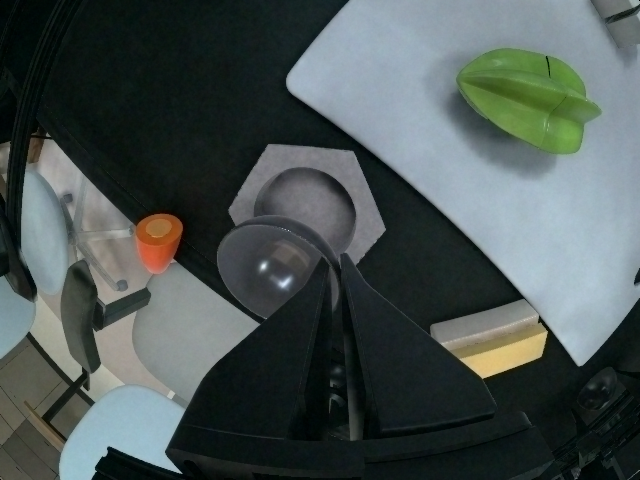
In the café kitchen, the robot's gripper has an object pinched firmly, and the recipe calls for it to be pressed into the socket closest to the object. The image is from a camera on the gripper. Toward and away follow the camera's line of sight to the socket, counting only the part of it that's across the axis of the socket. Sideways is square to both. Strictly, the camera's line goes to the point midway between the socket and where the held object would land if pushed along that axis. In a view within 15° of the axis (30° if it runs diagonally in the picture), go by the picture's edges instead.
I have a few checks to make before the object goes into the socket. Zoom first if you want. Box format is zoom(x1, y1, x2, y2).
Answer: zoom(170, 60, 430, 320)
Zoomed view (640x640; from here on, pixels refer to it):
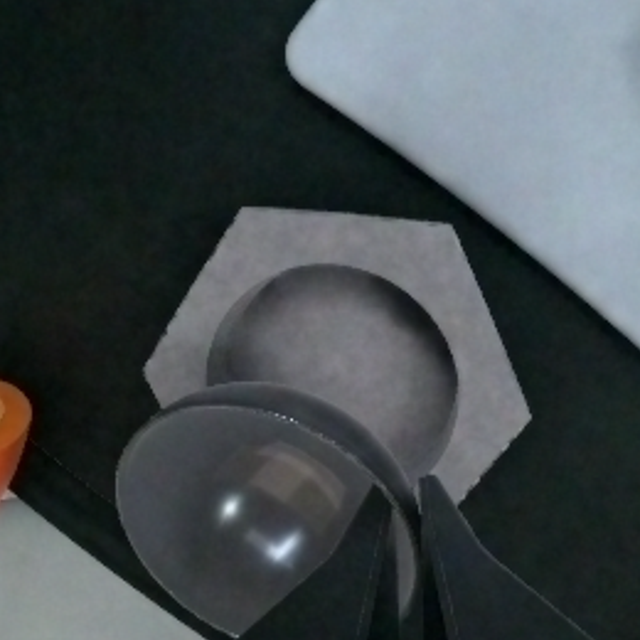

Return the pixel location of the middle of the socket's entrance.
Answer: [328, 392]

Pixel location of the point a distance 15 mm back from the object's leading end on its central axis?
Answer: [282, 504]

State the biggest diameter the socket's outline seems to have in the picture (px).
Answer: 258

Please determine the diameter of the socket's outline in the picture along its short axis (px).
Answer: 239

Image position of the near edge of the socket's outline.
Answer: [397, 281]

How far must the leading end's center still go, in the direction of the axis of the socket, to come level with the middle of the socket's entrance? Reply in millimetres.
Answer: 4.8 mm

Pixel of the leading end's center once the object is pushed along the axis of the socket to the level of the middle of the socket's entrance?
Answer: [316, 446]

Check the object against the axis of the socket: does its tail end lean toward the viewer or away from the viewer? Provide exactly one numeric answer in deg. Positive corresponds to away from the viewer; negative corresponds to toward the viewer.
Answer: +16

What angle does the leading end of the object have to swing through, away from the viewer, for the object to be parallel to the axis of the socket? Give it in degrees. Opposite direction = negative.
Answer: +16

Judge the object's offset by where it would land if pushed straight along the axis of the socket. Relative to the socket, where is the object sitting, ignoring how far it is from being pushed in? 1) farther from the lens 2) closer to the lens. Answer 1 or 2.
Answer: 1

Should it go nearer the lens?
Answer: Yes
